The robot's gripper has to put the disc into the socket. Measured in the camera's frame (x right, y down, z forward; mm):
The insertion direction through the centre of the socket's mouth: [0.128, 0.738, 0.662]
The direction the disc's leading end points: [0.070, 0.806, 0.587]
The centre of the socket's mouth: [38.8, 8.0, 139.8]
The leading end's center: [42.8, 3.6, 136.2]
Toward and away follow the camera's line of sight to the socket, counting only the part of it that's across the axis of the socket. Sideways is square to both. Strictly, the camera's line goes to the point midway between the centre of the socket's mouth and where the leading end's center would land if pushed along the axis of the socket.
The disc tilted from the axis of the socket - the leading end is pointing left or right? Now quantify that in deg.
left, 2°

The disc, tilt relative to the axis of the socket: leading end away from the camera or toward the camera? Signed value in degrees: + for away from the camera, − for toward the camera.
-6

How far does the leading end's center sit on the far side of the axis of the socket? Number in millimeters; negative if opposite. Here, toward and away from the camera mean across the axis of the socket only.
1.5

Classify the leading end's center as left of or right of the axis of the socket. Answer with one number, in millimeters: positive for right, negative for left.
4.4
